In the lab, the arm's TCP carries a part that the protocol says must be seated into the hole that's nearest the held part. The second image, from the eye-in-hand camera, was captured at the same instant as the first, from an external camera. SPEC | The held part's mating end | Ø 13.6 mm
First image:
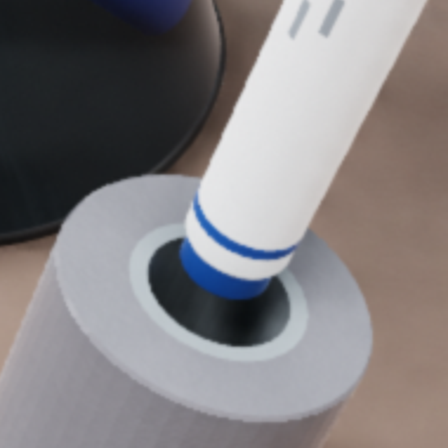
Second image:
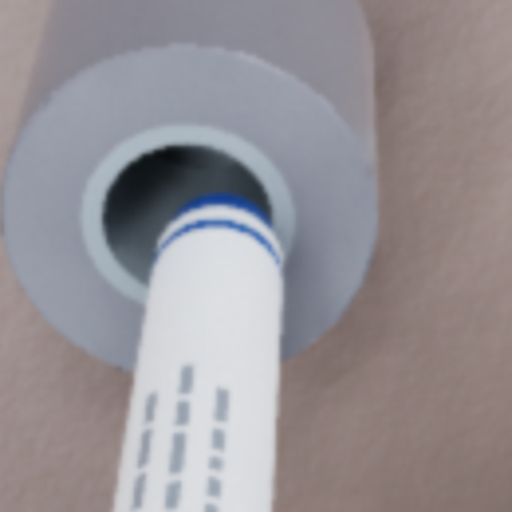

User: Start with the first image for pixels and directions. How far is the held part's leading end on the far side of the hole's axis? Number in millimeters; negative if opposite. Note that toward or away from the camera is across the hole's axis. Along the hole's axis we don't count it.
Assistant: 4.0

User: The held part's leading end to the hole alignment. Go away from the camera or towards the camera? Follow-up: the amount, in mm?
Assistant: 4.0 mm towards

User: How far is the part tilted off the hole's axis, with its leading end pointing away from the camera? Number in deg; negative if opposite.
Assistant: 1

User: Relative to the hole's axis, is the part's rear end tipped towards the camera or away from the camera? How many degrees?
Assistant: 1 deg towards
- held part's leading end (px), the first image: (223, 267)
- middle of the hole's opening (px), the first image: (219, 290)
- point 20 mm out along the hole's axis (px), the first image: (279, 171)
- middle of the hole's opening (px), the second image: (187, 221)
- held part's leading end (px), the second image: (221, 239)
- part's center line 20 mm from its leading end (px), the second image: (211, 333)
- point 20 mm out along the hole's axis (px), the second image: (176, 314)
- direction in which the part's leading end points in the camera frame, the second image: [0.03, -0.45, 0.89]
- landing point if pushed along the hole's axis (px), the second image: (221, 239)
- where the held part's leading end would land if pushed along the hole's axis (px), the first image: (223, 268)
